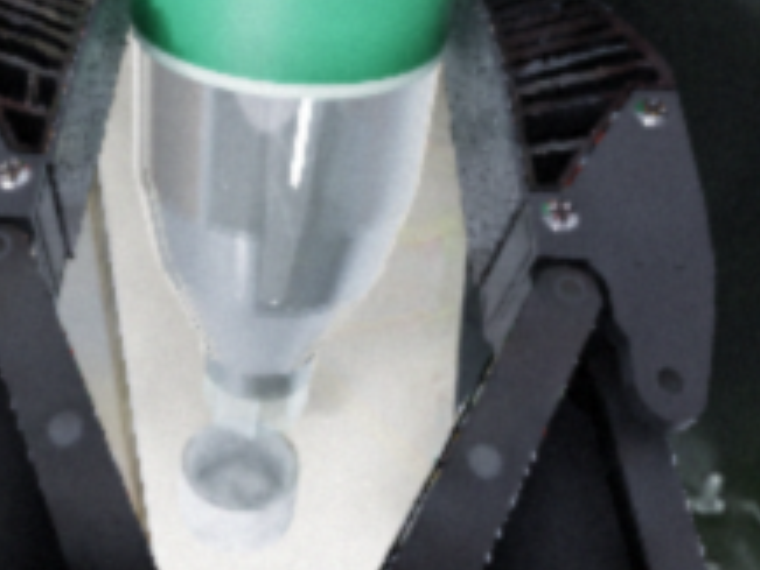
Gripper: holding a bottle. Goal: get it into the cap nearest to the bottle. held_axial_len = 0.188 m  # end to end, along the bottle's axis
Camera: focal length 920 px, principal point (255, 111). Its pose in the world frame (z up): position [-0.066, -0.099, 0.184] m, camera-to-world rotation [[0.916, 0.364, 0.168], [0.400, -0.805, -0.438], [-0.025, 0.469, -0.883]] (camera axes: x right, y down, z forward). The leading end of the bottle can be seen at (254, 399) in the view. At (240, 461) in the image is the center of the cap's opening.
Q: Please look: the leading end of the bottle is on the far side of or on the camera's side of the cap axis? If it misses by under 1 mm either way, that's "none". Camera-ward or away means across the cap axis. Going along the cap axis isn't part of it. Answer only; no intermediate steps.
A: none
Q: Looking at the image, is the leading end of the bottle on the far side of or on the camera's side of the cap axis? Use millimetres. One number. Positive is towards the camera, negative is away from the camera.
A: 0
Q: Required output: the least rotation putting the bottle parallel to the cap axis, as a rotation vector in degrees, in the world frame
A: [0, 0, 0]
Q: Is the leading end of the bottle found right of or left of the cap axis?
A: Right
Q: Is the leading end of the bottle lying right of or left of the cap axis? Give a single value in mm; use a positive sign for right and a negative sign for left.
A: 2
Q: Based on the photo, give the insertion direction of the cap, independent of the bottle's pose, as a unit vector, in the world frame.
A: [0.33, -0.94, 0.00]
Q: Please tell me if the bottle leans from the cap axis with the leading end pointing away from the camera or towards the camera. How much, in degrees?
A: 0.1° away
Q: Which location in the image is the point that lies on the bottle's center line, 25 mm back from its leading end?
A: (262, 314)
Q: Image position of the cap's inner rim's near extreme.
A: (236, 505)
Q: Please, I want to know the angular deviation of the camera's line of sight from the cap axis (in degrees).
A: 41.2
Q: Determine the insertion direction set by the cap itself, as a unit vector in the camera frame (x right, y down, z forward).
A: [-0.07, 0.88, 0.47]
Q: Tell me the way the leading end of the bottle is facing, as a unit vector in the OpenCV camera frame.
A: [-0.07, 0.88, 0.47]
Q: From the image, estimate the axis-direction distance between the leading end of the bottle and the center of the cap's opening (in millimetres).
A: 20
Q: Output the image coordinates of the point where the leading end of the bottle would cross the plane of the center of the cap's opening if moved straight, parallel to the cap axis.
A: (248, 461)
